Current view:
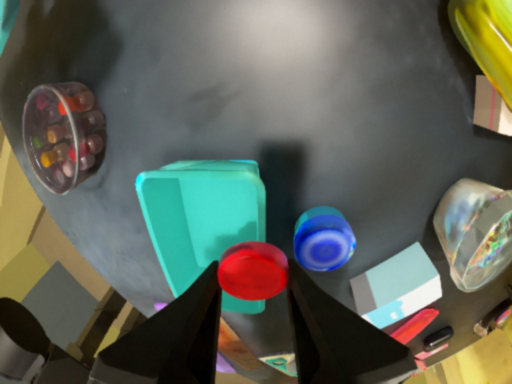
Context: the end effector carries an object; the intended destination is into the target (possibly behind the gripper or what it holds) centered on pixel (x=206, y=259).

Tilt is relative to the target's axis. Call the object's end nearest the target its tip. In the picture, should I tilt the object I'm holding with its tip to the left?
No
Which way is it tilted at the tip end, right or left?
left
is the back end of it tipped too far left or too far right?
right
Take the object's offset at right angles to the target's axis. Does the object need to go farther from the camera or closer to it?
Farther from the camera, by 14 mm.
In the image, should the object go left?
Yes
